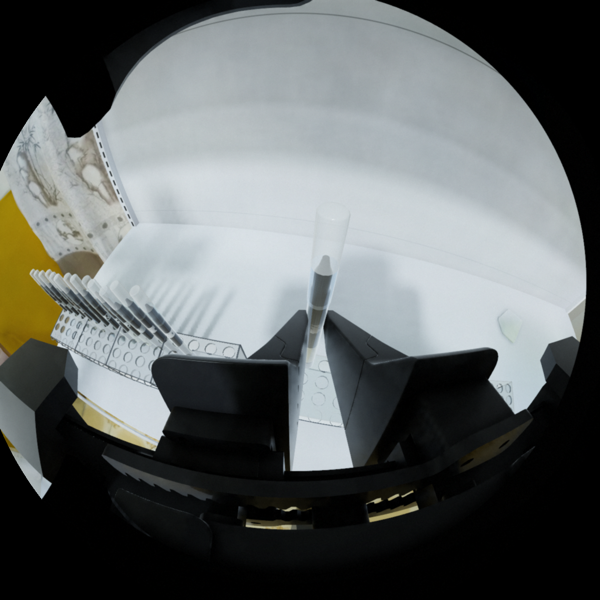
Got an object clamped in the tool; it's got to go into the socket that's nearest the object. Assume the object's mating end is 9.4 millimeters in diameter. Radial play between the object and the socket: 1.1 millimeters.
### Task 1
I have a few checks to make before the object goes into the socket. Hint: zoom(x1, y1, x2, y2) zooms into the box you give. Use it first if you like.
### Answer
zoom(250, 320, 350, 420)
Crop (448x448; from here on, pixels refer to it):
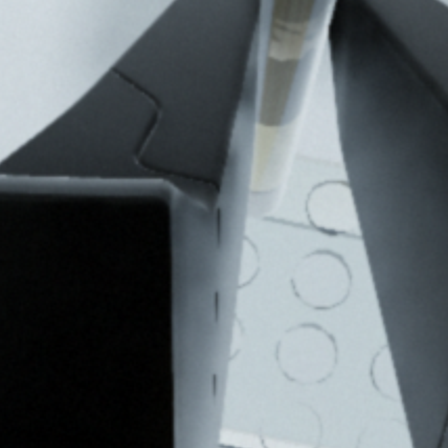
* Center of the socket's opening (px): [229, 259]
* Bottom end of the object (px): [255, 192]
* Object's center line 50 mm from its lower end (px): [278, 69]
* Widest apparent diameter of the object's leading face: 56 px
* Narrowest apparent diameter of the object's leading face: 52 px
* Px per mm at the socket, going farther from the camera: 4.8
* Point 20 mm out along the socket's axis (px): [234, 232]
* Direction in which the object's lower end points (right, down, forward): [-0.03, 0.56, 0.83]

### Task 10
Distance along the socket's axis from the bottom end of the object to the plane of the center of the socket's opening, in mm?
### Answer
Hard to tell from nearly end-on: probably 18 to 39 mm. A side view would settle it.
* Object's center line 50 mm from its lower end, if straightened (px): [283, 69]
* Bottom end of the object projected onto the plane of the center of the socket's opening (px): [245, 239]

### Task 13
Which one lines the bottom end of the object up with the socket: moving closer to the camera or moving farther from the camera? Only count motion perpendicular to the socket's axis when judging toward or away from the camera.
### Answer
Closer

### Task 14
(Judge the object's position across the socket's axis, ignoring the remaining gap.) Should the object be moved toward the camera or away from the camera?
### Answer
toward the camera

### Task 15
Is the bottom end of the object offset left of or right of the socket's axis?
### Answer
Right
